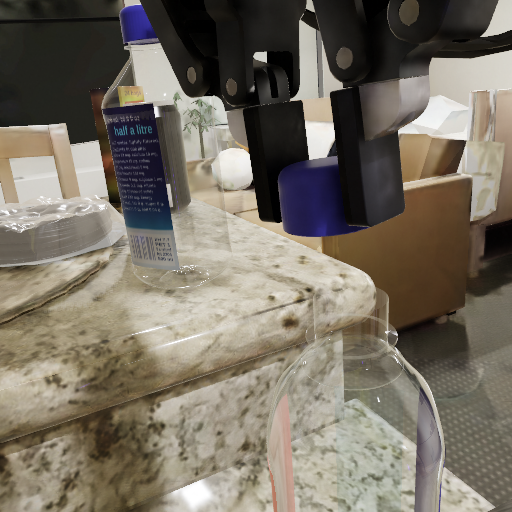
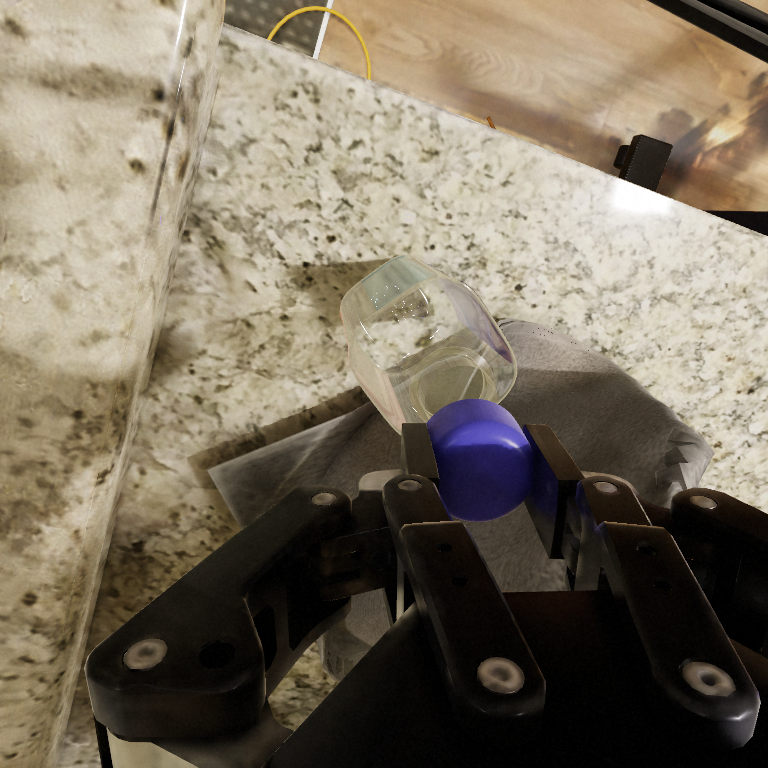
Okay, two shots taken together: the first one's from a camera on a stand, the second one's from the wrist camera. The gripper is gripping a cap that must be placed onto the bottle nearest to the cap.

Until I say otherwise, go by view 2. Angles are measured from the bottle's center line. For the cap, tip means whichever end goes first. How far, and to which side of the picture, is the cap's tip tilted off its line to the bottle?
4° to the right
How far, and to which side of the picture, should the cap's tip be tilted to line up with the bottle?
4° to the left
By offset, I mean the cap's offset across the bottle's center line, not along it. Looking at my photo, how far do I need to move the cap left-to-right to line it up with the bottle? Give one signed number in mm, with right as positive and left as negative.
+3 mm
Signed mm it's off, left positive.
3 mm
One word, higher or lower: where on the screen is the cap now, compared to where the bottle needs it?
lower
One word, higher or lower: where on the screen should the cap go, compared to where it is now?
higher
